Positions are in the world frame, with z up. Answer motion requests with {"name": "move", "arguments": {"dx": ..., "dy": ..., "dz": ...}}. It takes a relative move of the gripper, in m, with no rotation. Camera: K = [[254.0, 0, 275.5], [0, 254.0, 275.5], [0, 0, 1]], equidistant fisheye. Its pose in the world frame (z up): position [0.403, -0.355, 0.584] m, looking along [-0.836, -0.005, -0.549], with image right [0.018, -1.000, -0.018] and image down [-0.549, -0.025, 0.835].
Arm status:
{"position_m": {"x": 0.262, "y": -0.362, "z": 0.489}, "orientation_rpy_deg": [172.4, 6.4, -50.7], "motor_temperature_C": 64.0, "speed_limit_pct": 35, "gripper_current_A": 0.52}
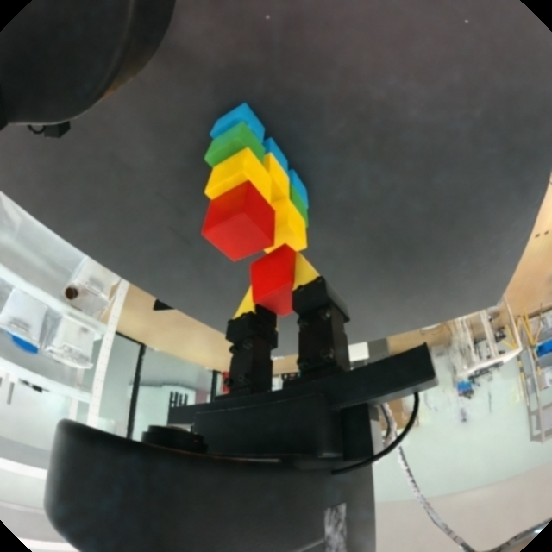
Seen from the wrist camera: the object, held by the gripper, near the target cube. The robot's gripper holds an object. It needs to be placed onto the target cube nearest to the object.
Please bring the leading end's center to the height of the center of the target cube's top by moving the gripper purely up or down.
{"name": "move", "arguments": {"dx": 0.000, "dy": 0.000, "dz": -0.021}}
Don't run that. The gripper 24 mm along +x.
{"name": "move", "arguments": {"dx": 0.024, "dy": 0.000, "dz": 0.000}}
